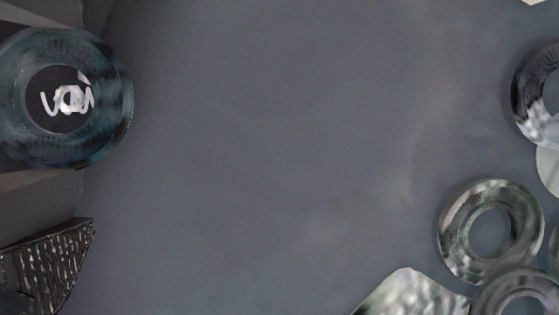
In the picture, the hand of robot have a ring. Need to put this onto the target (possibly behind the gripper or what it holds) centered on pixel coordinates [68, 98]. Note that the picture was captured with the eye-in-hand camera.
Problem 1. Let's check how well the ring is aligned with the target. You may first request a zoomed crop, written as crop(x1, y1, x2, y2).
crop(0, 0, 250, 250)
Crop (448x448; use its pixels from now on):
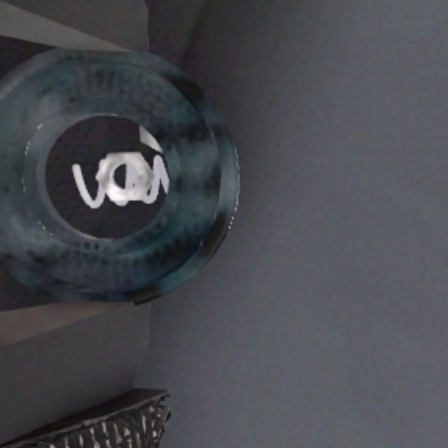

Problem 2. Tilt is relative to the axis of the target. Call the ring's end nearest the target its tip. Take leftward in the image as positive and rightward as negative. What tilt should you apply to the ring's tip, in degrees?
4°

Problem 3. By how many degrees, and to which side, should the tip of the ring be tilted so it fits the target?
4° to the left

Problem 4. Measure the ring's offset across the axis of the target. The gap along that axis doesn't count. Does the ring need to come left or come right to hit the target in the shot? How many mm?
Right, 1.8 mm

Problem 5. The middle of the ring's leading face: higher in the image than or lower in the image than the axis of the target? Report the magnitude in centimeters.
0.04 cm lower

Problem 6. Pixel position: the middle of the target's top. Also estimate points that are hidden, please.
(123, 175)

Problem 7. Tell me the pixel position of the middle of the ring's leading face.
(109, 177)

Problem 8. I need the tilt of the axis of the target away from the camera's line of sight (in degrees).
9

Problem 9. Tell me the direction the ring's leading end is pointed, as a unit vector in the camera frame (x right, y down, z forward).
[-0.14, -0.08, 0.99]

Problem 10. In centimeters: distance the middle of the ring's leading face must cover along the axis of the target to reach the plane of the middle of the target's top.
Unclear from nearly end-on: probably 0.00 to 1.00 cm. A look from the side would settle it.

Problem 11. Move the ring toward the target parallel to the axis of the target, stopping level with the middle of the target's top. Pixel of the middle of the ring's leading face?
(113, 177)
